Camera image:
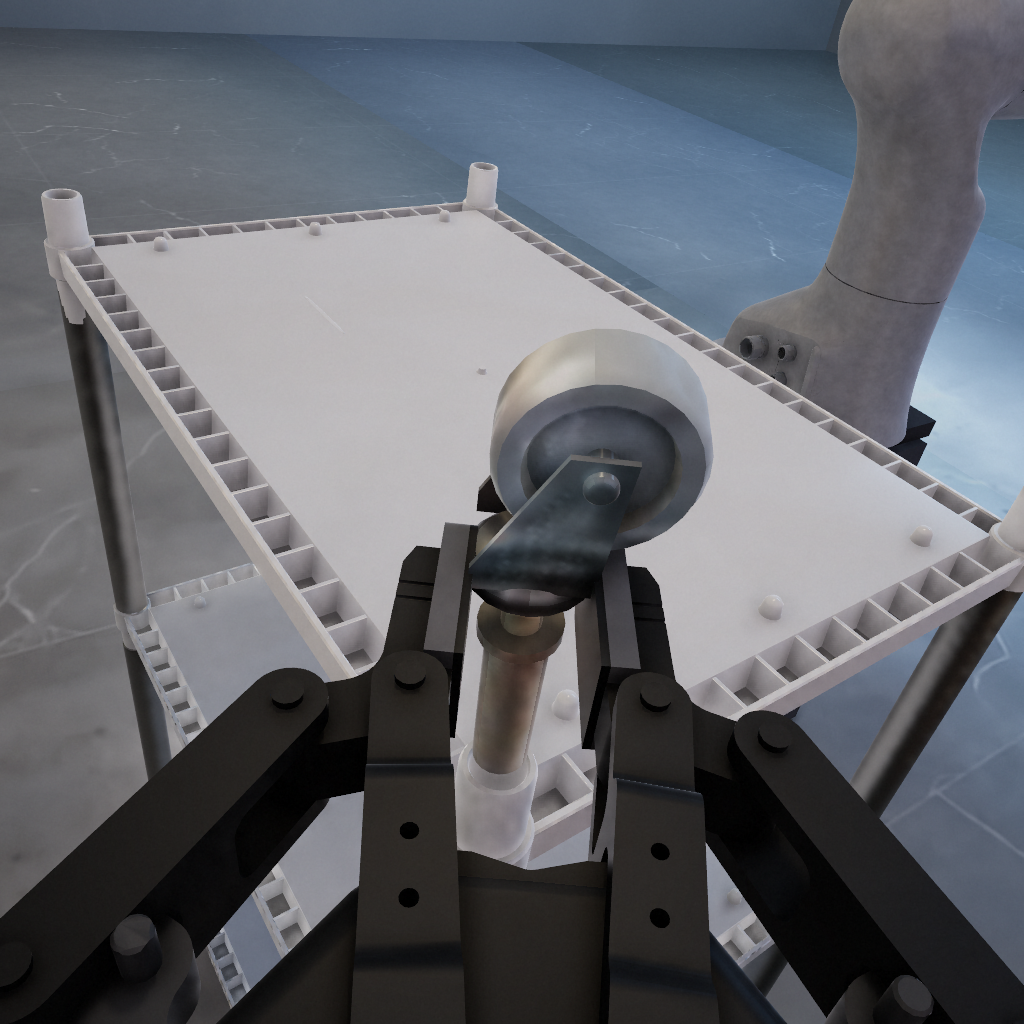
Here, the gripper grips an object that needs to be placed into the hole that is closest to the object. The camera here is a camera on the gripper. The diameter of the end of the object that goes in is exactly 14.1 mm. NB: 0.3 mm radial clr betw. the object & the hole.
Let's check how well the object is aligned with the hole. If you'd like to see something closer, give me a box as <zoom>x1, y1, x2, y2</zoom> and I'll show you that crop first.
<zoom>390, 570, 650, 830</zoom>
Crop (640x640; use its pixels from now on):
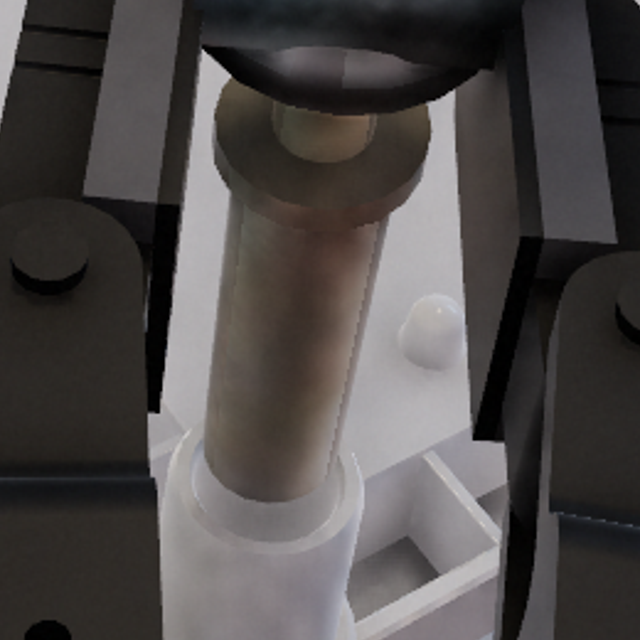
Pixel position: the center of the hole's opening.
(267, 475)
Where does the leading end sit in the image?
(268, 458)
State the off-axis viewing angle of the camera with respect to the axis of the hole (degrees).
38 degrees
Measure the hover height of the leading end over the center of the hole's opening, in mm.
2.2 mm
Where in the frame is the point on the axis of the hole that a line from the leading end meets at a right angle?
(270, 462)
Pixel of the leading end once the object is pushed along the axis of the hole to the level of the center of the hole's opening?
(266, 472)
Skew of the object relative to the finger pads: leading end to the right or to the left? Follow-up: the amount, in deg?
left, 2 degrees
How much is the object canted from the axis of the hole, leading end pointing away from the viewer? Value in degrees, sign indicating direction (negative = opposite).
6
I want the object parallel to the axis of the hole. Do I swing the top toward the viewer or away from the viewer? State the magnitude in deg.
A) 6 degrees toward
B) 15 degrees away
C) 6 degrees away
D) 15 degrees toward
C
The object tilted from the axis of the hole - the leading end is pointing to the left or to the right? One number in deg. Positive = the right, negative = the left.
-1
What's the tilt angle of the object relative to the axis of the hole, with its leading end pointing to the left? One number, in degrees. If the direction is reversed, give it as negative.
1
